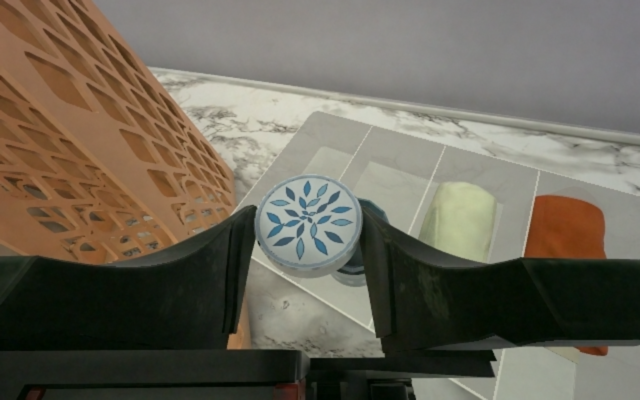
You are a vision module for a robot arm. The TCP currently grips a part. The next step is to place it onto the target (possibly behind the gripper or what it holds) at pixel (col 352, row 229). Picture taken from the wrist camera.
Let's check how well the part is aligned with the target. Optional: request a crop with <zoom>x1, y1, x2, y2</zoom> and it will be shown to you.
<zoom>180, 130, 400, 350</zoom>
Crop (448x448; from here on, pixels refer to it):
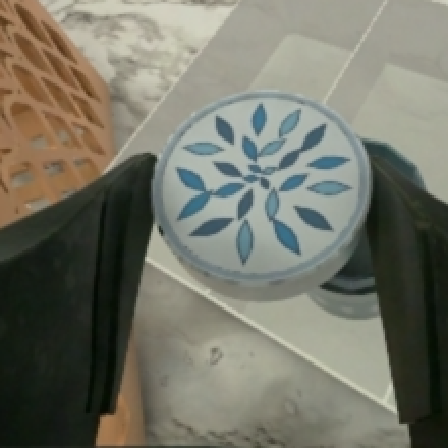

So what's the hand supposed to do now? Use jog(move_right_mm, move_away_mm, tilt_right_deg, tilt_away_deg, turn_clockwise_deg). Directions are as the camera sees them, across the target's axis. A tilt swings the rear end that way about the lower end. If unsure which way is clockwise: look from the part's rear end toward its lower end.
jog(27.7, 2.6, -6, -2, 0)

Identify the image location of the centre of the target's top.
x=350, y=202

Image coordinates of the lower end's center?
x=265, y=199

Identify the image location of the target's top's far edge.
x=330, y=138

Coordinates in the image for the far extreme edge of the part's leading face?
x=247, y=119

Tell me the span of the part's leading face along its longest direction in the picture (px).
204 px

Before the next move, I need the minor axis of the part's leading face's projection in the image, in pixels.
183 px

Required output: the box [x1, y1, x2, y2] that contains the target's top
[274, 136, 429, 280]

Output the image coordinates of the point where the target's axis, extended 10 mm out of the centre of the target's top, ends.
x=349, y=191

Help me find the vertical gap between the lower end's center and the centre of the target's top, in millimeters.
28 mm

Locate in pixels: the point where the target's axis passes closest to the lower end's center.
x=347, y=169

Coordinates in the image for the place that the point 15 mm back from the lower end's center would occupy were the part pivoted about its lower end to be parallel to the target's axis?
x=255, y=178

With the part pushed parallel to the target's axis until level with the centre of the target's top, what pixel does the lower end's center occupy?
x=279, y=228
